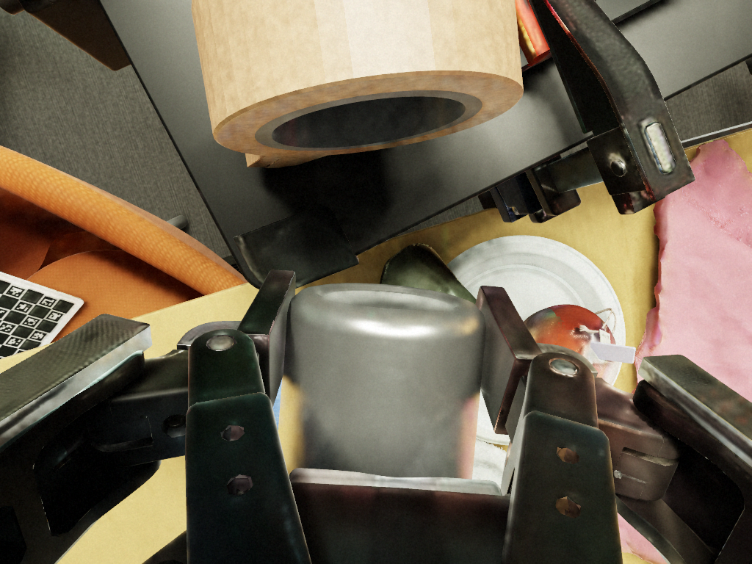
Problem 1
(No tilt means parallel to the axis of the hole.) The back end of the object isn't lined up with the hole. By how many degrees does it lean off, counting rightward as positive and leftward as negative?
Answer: -12°

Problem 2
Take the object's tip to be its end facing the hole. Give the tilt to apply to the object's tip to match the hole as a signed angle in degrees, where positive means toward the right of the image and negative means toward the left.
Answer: -12°

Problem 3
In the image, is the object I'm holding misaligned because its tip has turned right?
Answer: Yes

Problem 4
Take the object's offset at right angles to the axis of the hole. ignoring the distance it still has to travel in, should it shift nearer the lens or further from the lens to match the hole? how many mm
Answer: further from the lens, 23.4 mm

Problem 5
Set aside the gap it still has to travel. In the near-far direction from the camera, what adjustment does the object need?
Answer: Move it farther from the camera.

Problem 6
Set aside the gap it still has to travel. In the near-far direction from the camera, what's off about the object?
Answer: It's too near the camera.

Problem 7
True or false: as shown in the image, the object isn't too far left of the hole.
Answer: False
